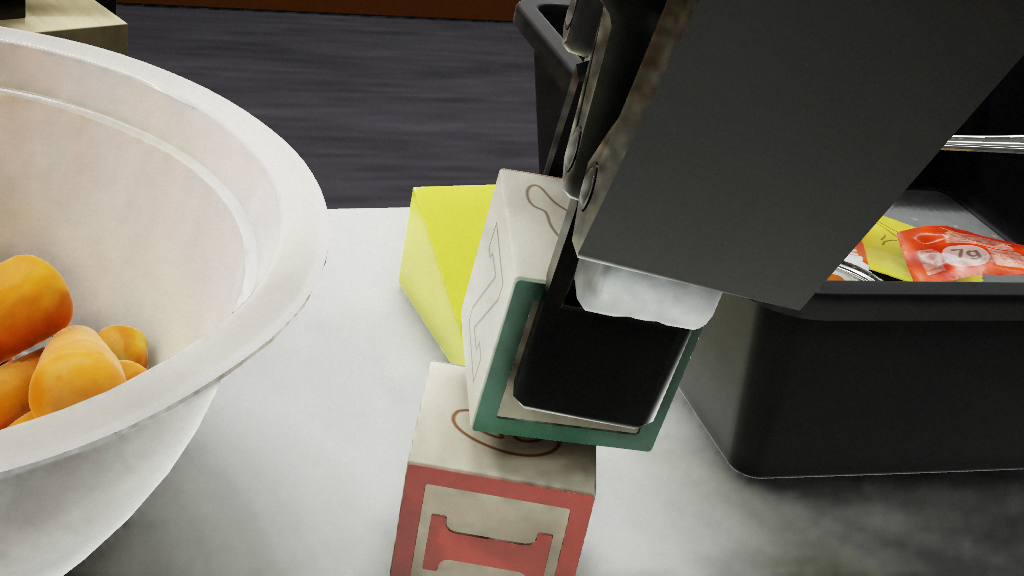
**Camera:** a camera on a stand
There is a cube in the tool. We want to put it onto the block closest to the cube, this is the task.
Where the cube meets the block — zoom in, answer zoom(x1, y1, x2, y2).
zoom(280, 76, 780, 576)
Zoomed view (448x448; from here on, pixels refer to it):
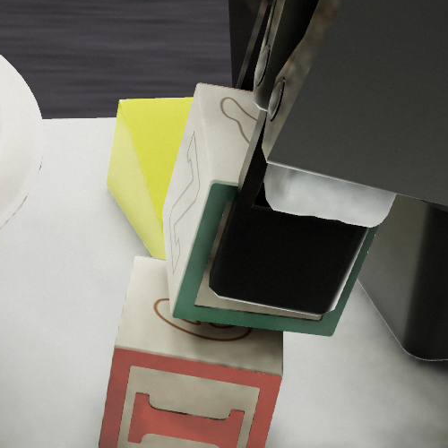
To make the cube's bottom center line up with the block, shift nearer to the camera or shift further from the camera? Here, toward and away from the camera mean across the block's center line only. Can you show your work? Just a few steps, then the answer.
Bottom at [243, 271], block at [204, 310]
Gap along the axis ≈ 6.1 mm
Pushed straight on, it lands at [237, 298]
Its miss has a component of 19.3 px further from the camera
Scale that way ≈ 3.04 px/mm
Offset = 19.3 / 3.04 = 6.3 mm
Answer: nearer
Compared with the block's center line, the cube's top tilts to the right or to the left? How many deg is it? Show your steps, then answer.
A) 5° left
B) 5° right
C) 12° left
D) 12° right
Bottom at [243, 271]
10 mm back along its center line: [257, 229]
If it were straight, that would be at [253, 225]
The difference has a component of 4.7 px to the right
At about 5.54 px/mm, that's 4.7 / 5.54 = 0.8 mm
Its top leans asin(0.8 / 10) = 5° that way, so its bottom points to the left
Answer: B
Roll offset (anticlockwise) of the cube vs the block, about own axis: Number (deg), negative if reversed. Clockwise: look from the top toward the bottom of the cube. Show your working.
Across its bottom, its midline runs from [165, 261] to [318, 281]
Matched to the block, that would run from [165, 252] to [319, 290]
So it's rolled about 10° anticlockwise
Answer: 10
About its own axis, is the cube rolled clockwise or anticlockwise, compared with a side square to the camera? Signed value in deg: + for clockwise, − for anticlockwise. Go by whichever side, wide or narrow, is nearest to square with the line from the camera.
-18
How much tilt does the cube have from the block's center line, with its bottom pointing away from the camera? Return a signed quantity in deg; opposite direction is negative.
6
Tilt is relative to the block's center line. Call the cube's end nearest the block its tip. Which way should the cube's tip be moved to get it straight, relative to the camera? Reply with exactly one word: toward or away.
toward
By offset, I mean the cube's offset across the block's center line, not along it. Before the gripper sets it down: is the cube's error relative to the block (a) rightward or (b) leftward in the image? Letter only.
a
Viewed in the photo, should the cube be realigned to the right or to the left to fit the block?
Left
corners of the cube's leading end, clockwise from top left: [161, 210], [306, 230], [332, 338], [170, 318]
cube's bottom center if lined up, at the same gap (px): [210, 283]
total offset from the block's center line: 8.3 mm
